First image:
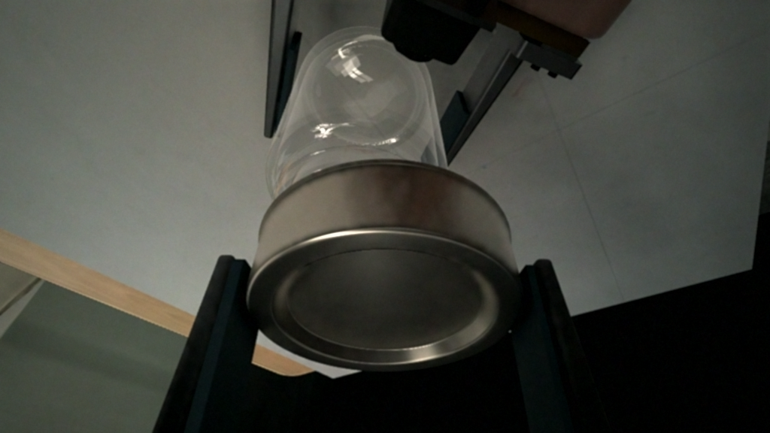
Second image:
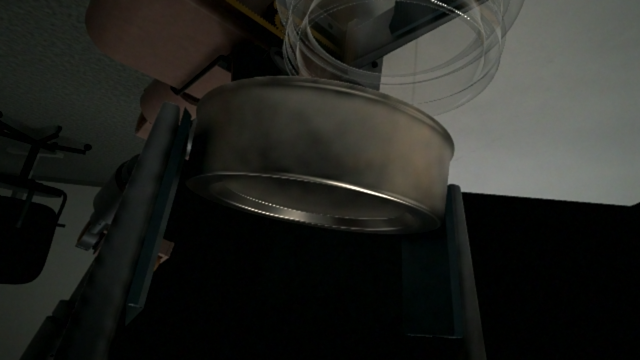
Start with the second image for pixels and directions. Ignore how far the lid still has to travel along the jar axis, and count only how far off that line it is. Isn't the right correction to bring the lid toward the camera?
Yes

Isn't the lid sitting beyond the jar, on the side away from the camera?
Yes

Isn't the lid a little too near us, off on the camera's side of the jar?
No

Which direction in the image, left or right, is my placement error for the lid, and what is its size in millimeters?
Left, 15 mm

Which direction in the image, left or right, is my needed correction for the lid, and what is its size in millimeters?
Right, 15 mm

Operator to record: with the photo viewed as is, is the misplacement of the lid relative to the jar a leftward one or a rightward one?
Leftward
